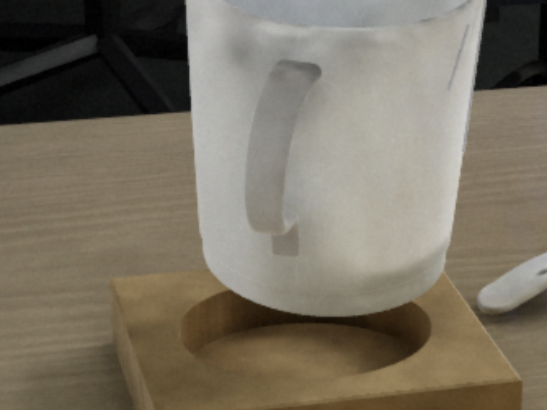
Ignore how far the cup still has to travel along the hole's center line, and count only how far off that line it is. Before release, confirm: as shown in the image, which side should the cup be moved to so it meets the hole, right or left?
Left

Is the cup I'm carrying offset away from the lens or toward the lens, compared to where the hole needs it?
It's offset away from the lens.

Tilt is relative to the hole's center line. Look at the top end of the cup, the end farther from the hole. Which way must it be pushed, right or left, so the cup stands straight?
Left

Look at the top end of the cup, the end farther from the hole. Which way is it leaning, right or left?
Right

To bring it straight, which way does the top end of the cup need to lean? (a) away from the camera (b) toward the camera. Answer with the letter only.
a
